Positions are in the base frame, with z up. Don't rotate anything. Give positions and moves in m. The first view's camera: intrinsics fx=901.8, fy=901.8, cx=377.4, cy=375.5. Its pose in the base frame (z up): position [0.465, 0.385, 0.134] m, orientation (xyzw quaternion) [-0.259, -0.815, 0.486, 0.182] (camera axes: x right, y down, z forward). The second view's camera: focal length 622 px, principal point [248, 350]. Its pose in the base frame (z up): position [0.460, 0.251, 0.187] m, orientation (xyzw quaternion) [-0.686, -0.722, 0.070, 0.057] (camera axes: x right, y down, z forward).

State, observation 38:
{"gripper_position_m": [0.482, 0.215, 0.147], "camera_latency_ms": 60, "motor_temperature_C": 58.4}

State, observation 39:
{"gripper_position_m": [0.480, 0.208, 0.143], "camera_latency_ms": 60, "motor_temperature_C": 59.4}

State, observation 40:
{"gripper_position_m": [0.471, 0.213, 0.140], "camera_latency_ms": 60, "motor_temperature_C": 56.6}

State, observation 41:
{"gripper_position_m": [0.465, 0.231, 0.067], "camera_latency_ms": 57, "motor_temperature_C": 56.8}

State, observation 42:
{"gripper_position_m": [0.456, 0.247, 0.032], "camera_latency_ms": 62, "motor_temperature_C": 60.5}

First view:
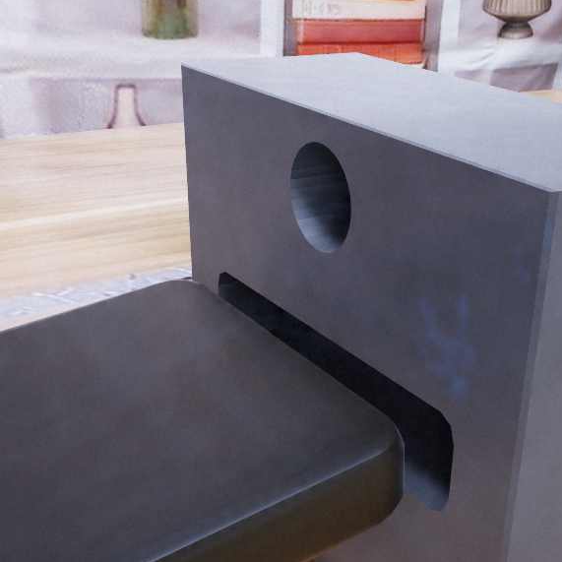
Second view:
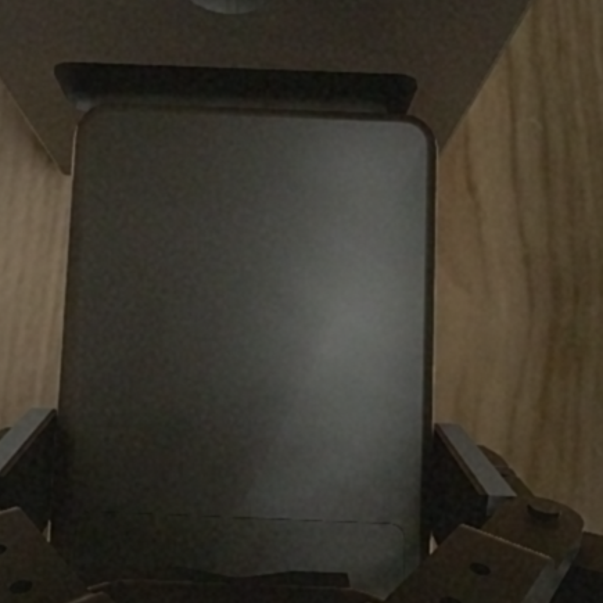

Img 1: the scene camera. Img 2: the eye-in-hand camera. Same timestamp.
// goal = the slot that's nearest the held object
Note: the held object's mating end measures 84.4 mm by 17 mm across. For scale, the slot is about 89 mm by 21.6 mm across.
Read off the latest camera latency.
62 ms

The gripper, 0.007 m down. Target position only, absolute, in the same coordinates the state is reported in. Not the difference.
[0.456, 0.247, 0.025]

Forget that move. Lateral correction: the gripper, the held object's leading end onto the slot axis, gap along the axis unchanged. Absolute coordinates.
[0.456, 0.241, 0.025]
